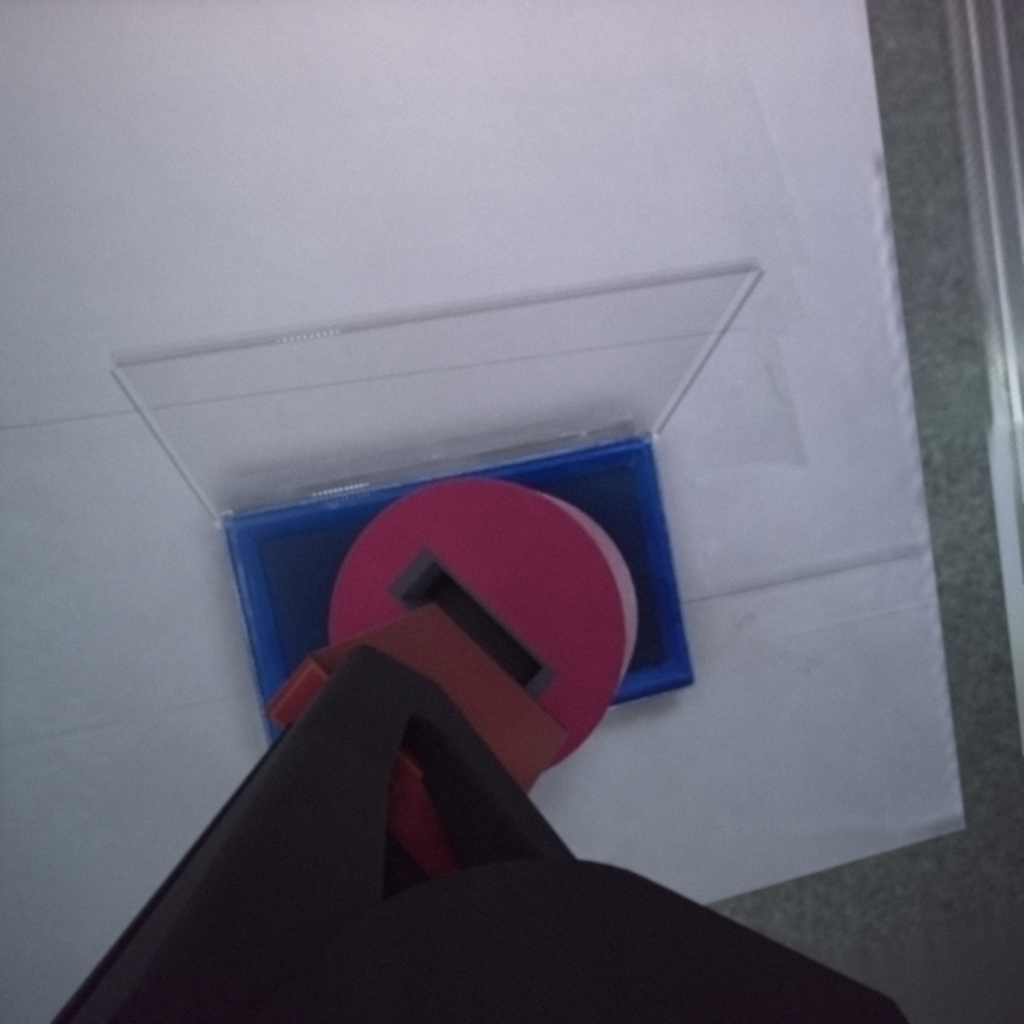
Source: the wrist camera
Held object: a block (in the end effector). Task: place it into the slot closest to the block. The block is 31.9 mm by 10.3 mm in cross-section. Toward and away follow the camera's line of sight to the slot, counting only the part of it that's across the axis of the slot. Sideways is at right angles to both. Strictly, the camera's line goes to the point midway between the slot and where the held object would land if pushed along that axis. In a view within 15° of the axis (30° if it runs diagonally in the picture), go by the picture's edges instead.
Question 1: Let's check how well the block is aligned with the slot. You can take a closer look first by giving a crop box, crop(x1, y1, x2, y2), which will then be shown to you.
crop(350, 440, 720, 810)
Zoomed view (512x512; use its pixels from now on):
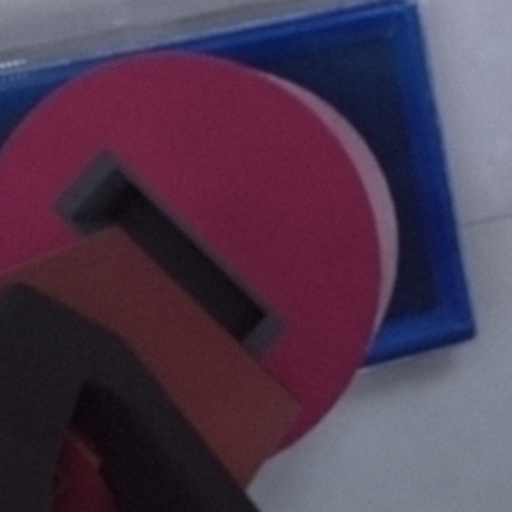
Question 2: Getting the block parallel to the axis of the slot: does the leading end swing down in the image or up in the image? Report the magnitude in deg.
2 degrees down
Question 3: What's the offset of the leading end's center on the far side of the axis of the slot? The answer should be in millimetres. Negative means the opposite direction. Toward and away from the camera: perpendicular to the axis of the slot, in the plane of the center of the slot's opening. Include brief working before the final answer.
Leading end at x=185, y=339, slot at x=166, y=264
Gap along the axis ≈ 27.8 mm
Pushed straight in, it lands at x=231, y=307
Its miss has a component of 38.2 px towards the camera
Scale that way ≈ 6.34 px/mm
Offset = 38.2 / 6.34 = 6.0 mm
So: -6.0
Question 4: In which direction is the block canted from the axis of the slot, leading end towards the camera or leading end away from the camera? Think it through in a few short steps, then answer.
If it were straight, the block would be seen about 18° from end-on
It's seen about 23° from end-on
Its rear end leans 23 - 18 = 5° away from the camera, so its leading end points towards the camera
So: towards
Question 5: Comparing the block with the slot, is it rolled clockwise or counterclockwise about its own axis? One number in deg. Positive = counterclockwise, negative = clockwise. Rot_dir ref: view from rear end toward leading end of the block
0
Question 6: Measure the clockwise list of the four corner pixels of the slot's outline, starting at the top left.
x=115, y=166, x=267, y=314, x=218, y=366, x=69, y=217
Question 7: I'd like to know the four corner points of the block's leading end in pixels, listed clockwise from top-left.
x=121, y=223, x=305, y=402, x=251, y=458, x=73, y=280
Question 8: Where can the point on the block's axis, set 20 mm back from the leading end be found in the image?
x=127, y=386
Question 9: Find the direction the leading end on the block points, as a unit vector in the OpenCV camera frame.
[0.28, -0.04, 0.96]
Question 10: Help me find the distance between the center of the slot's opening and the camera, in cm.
16.7 cm
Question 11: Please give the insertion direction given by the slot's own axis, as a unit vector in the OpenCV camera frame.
[0.22, 0.04, 0.98]
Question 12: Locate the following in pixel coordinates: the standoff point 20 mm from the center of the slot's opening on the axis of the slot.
x=126, y=281
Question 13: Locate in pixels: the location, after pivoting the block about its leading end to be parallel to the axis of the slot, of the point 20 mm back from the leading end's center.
x=139, y=372
